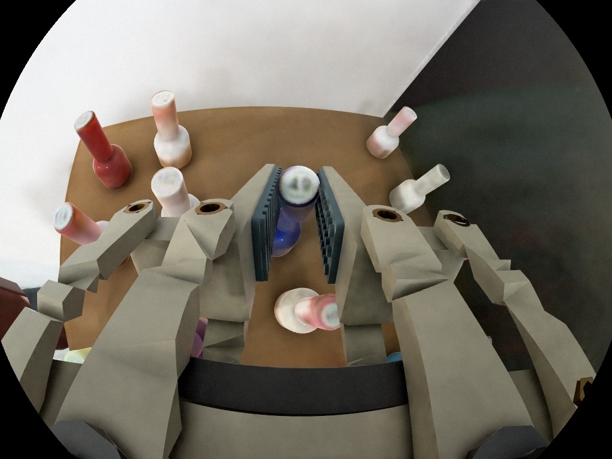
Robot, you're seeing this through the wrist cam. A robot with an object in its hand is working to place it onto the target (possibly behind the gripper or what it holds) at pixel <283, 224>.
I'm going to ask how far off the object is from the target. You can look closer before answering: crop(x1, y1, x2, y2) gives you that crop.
crop(220, 150, 350, 280)
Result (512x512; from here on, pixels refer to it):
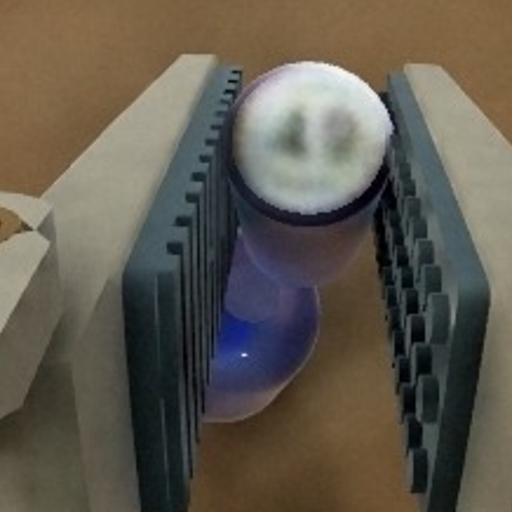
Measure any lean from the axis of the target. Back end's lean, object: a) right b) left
b
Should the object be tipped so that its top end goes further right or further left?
right
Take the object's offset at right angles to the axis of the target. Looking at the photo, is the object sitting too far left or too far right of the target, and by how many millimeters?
Too far right, 1.7 mm
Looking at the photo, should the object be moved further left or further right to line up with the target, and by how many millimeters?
Further left, 1.7 mm
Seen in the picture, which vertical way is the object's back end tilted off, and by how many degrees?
Down, 12°
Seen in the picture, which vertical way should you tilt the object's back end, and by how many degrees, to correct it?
Up, 12°
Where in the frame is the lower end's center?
[303, 228]
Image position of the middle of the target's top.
[250, 292]
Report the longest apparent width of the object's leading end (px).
122
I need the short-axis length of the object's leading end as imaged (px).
118
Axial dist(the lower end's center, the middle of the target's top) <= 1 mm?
no
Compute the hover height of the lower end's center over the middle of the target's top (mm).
25.2
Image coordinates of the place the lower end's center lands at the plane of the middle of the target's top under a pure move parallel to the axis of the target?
[260, 291]
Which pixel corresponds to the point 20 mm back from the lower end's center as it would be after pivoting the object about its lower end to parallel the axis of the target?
[350, 158]
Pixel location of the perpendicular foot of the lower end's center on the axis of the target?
[291, 229]
